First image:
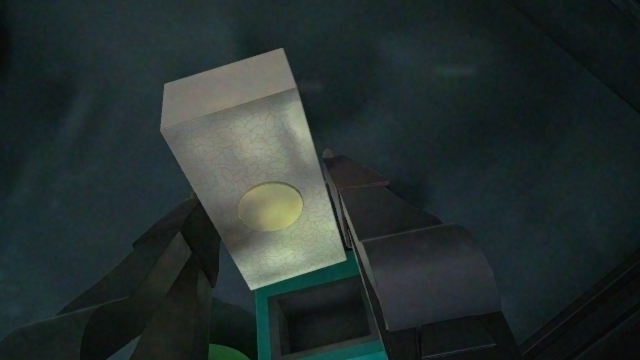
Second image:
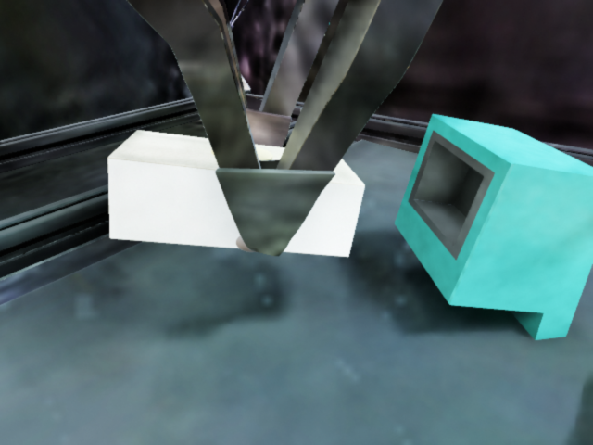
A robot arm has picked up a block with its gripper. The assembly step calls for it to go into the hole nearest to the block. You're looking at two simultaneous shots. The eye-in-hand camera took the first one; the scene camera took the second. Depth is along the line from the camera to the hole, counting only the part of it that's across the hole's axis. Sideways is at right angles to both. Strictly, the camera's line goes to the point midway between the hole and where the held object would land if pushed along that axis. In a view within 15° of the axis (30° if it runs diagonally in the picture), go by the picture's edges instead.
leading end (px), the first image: (293, 249)
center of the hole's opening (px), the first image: (321, 316)
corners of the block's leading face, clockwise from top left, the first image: (244, 240), (331, 212), (347, 260), (250, 290)
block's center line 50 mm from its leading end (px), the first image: (249, 143)
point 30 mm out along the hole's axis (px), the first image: (303, 275)
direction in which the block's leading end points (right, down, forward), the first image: [0.21, 0.71, 0.67]
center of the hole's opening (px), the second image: (443, 189)
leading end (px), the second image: (343, 201)
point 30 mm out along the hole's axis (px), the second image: (361, 177)
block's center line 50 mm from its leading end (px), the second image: (190, 186)
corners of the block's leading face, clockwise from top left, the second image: (338, 154), (365, 184), (349, 257), (326, 214)
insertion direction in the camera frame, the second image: [0.97, 0.12, 0.20]
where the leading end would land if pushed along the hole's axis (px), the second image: (437, 214)
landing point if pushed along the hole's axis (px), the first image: (314, 298)
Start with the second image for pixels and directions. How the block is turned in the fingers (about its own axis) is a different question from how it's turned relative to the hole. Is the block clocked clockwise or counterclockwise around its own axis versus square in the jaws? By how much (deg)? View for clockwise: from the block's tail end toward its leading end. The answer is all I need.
counterclockwise, 6 degrees
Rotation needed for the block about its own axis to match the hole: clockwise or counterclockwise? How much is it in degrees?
clockwise, 5 degrees
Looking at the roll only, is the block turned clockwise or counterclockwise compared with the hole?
counterclockwise
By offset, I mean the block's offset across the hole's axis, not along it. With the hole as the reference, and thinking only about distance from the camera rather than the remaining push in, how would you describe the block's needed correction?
Closer to the camera
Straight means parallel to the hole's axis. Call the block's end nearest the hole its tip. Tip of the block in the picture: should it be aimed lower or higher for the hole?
lower
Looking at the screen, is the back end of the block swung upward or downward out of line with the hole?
downward
